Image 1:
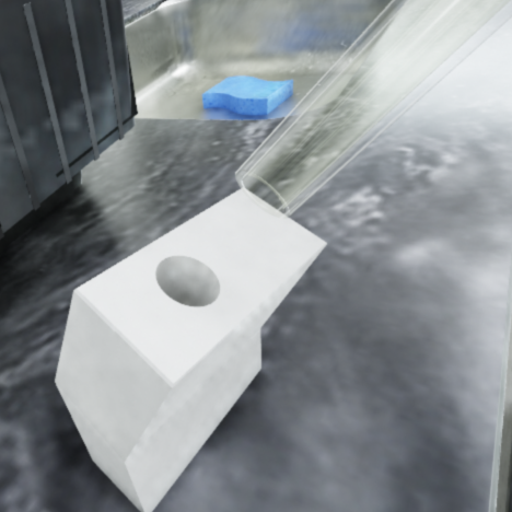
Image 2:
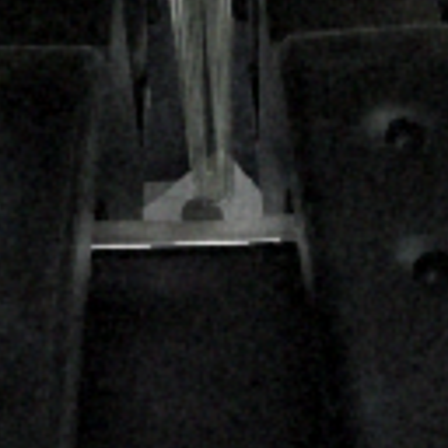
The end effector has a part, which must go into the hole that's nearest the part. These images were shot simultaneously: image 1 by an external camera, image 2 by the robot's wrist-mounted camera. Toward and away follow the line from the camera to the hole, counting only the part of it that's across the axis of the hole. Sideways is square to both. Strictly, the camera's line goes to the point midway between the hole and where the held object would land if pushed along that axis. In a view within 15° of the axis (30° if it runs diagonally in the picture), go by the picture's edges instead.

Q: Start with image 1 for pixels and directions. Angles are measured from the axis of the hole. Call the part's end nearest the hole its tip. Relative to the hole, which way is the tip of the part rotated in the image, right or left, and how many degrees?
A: Left, 16 degrees
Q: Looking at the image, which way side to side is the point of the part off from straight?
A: Left
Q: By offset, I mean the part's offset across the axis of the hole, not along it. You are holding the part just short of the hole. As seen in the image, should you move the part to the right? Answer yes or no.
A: No
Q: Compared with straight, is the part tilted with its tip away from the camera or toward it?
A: It's tilted with its tip toward the camera.
